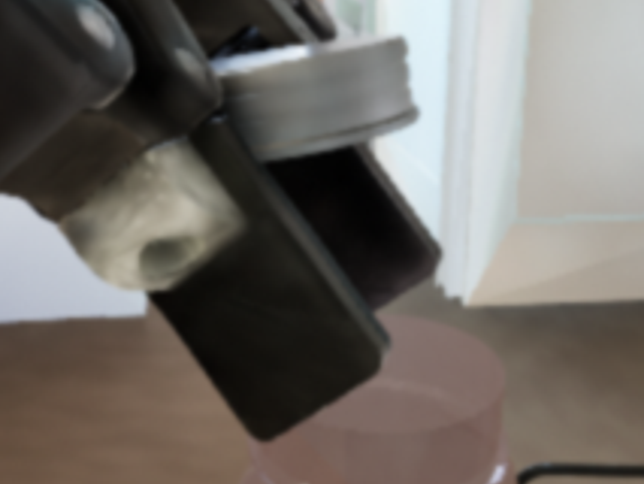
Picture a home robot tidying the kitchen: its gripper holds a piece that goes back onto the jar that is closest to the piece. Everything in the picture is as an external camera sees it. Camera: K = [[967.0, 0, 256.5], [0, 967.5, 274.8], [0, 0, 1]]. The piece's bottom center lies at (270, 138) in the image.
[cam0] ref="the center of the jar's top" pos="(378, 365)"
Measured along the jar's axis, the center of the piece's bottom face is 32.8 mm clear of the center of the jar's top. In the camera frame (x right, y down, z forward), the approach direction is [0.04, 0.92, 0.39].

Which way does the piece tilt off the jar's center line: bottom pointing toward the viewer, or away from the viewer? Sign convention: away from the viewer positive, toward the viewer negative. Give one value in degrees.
-8

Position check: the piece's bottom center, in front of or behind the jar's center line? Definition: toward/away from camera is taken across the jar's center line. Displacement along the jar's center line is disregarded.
Behind

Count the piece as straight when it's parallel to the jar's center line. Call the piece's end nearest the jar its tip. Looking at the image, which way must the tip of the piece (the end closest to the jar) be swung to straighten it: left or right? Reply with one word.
left
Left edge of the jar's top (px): (254, 365)
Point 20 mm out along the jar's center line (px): (380, 242)
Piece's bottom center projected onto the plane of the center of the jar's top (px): (276, 336)
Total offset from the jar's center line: 19 mm
